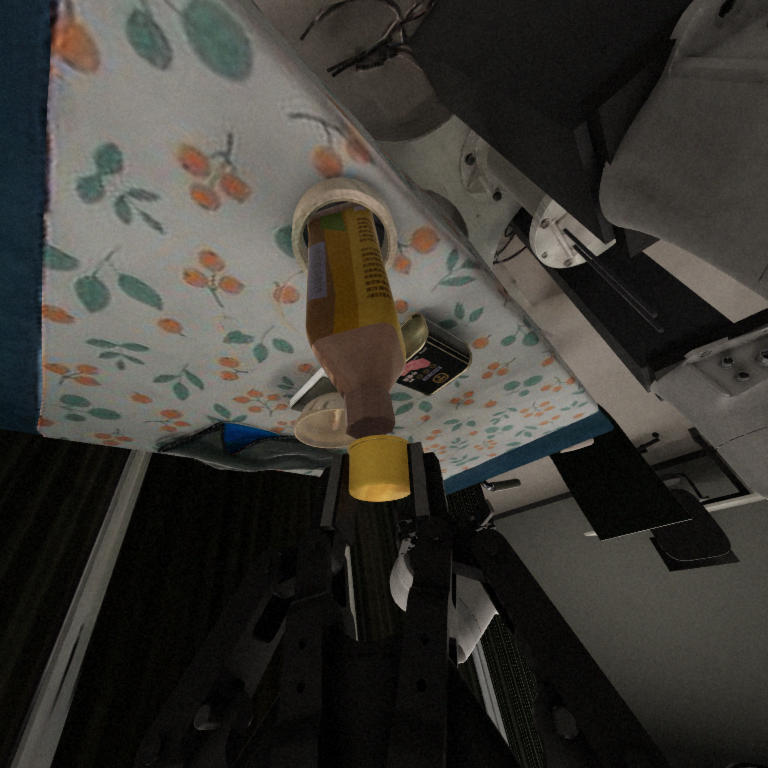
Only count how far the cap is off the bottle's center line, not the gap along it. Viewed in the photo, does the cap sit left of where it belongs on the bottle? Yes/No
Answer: No
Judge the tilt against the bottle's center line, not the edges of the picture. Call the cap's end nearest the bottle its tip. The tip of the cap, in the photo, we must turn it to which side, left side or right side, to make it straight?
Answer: left
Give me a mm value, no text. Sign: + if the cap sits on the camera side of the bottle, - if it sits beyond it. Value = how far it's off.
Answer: -4
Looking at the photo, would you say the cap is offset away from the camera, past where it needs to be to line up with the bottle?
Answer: Yes
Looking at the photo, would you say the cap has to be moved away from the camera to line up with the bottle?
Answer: No
